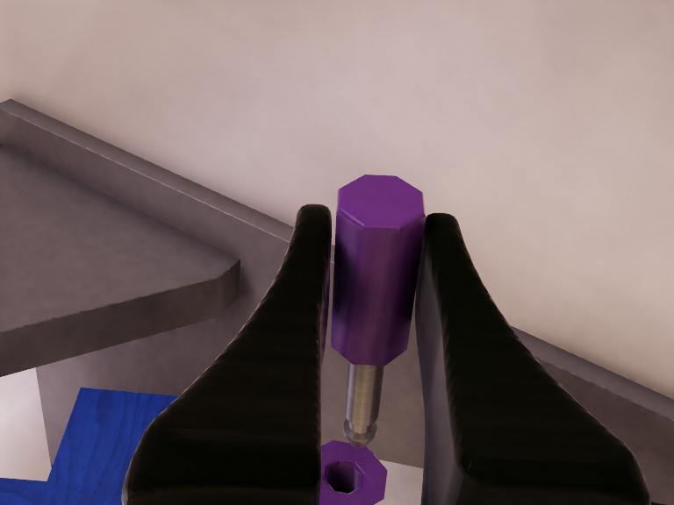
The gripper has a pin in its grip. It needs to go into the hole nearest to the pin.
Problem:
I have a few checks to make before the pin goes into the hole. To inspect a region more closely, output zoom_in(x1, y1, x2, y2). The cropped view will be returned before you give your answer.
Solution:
zoom_in(260, 285, 480, 505)
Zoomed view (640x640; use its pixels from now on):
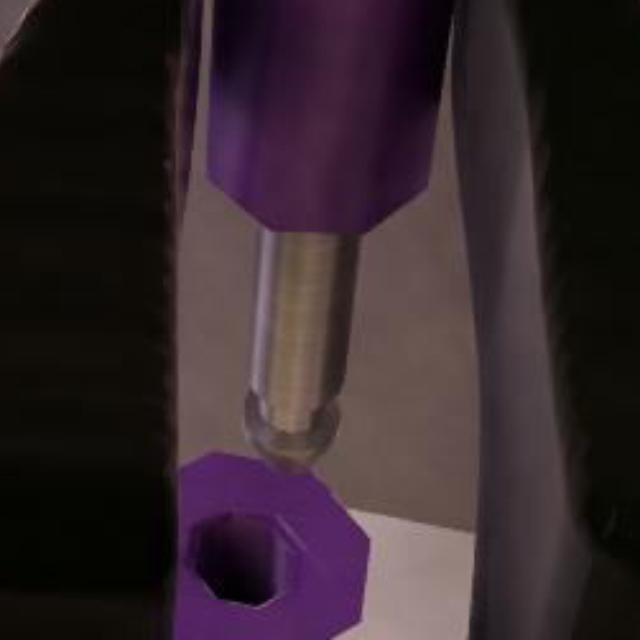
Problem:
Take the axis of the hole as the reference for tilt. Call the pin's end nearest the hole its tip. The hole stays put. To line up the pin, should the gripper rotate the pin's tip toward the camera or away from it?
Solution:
Rotate the tip 7° toward the camera.
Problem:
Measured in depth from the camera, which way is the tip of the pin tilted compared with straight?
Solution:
Away from the camera
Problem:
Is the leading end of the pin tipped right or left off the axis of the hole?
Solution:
right
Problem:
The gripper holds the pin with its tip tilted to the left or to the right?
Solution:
The tip is tilted to the right.
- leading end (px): [288, 455]
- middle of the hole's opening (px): [245, 557]
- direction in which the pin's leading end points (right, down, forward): [-0.04, 0.74, 0.67]
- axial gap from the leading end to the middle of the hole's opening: 14.0 mm
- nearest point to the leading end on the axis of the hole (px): [264, 451]
